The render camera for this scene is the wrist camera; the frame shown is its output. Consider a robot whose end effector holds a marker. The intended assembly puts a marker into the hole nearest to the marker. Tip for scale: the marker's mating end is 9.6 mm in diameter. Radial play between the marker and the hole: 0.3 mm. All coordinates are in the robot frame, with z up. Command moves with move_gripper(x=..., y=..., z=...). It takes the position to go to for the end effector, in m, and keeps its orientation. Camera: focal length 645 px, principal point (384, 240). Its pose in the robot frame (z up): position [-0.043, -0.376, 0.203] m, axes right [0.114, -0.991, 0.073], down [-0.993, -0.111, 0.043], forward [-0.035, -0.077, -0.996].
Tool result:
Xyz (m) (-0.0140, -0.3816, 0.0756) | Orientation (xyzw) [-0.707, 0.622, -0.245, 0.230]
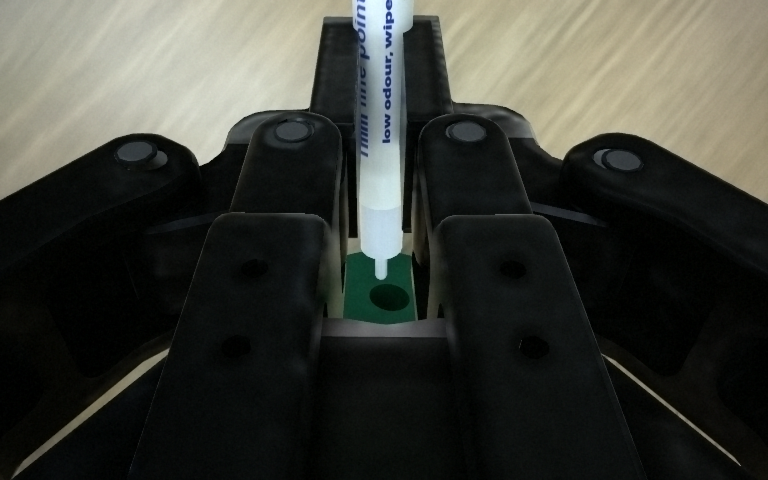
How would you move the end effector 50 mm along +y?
move_gripper(x=-0.0140, y=-0.3316, z=0.0756)
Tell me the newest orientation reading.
[-0.707, 0.622, -0.245, 0.230]
